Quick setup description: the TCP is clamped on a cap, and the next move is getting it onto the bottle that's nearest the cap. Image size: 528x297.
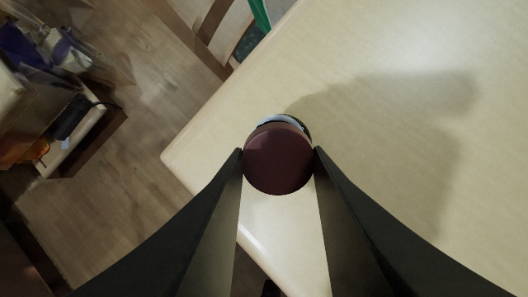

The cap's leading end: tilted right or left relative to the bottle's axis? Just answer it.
Left
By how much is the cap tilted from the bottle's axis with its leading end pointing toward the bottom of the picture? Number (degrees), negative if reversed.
-25
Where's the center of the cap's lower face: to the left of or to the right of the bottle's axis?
Right
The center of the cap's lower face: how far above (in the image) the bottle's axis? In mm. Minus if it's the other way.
-9.3
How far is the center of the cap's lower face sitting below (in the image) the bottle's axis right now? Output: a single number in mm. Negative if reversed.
9.3
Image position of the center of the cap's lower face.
(277, 155)
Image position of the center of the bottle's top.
(277, 141)
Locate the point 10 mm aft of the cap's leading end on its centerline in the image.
(277, 163)
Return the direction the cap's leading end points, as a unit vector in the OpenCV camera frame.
[0.05, -0.36, 0.93]
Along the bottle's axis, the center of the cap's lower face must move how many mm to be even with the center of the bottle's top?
Can't tell exactly from nearly end-on: roughly 2 to 17 mm. A look from the side would settle it.
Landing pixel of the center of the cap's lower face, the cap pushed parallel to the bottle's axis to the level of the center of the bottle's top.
(279, 156)
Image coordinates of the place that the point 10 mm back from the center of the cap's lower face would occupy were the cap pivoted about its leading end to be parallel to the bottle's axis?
(275, 155)
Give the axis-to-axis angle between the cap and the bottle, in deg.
26°
